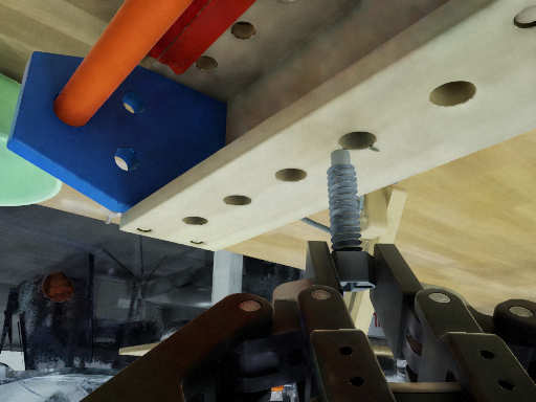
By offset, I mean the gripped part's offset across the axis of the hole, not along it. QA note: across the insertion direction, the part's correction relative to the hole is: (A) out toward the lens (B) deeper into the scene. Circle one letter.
B

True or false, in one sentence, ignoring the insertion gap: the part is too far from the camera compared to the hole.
False, it is not too far from the camera.

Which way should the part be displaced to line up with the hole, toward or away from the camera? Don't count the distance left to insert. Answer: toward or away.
away

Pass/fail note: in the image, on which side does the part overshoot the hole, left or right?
Left

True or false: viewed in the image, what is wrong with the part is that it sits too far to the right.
False
